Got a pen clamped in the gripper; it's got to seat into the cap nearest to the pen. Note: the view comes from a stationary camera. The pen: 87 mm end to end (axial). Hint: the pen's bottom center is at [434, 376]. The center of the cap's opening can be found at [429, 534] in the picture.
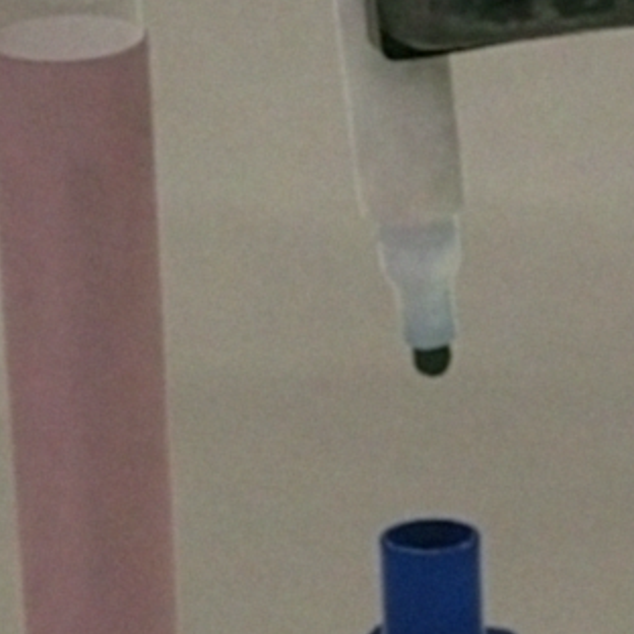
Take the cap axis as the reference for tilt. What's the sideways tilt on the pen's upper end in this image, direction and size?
Left, 4.3°

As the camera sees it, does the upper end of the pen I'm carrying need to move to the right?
Yes

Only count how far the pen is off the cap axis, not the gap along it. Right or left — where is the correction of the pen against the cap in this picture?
Left

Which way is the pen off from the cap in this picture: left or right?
right

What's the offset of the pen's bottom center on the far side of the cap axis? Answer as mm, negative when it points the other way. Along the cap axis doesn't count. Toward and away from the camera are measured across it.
3

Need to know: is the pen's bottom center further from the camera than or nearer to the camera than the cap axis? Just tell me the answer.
further

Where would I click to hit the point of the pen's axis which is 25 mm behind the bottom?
[401, 104]

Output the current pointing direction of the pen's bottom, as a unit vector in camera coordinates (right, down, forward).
[0.12, 0.91, 0.41]

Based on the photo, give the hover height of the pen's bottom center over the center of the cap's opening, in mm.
14 mm

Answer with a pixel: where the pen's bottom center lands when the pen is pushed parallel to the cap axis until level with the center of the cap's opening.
[440, 523]
